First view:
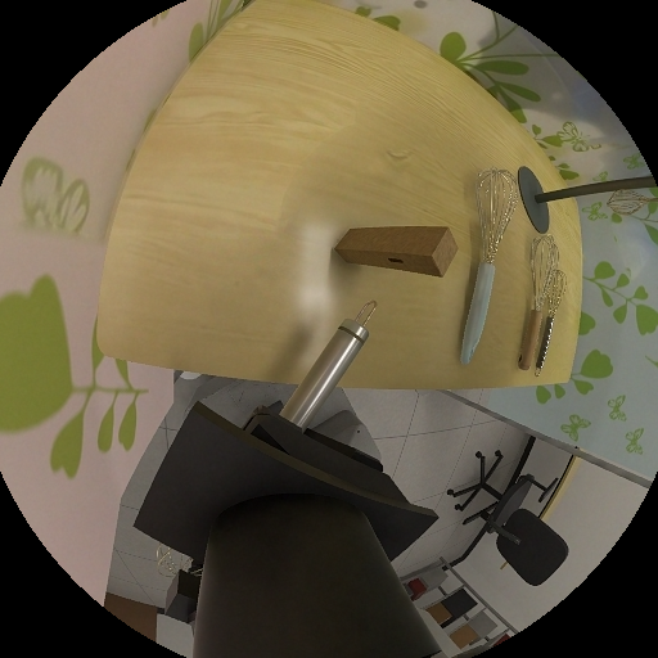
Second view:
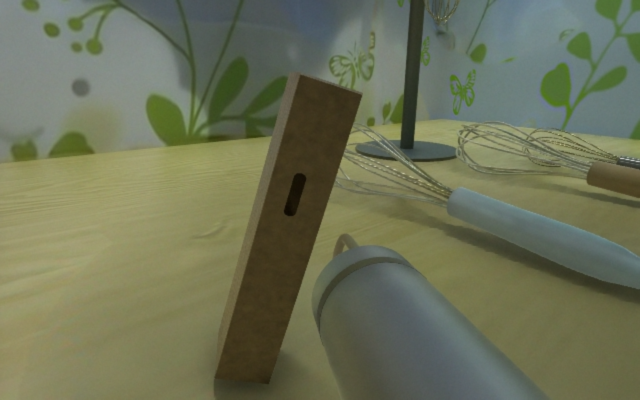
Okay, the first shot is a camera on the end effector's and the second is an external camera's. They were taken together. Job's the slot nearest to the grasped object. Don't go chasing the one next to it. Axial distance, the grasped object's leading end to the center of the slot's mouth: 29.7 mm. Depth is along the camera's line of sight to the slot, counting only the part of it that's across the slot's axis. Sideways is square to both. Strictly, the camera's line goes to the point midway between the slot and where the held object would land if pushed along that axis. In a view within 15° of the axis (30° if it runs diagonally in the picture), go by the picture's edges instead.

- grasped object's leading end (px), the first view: (374, 300)
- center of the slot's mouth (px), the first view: (395, 260)
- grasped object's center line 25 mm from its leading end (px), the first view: (354, 331)
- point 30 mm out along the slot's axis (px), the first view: (371, 295)
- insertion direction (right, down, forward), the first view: [0.58, -0.81, 0.09]
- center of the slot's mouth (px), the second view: (294, 195)
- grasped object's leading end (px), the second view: (336, 251)
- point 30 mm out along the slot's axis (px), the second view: (312, 234)
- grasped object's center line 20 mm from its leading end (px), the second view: (361, 291)
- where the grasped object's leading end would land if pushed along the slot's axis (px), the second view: (313, 208)
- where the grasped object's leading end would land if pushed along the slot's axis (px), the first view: (397, 266)
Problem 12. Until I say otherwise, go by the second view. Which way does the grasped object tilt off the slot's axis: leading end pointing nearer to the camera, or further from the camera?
further
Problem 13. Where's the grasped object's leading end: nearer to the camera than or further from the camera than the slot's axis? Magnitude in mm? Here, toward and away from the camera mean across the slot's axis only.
7 mm further
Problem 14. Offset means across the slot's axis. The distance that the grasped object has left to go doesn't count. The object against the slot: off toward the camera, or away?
away
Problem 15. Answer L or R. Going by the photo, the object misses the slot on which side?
R
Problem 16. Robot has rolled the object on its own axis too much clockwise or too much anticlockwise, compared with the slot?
anticlockwise
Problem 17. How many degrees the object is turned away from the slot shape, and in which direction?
6° counterclockwise
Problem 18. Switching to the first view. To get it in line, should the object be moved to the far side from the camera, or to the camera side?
To the camera side, 6 mm.
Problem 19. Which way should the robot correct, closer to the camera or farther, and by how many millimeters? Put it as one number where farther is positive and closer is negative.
-6 mm
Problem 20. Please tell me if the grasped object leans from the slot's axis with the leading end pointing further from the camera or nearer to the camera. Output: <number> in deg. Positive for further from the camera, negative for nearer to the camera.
4
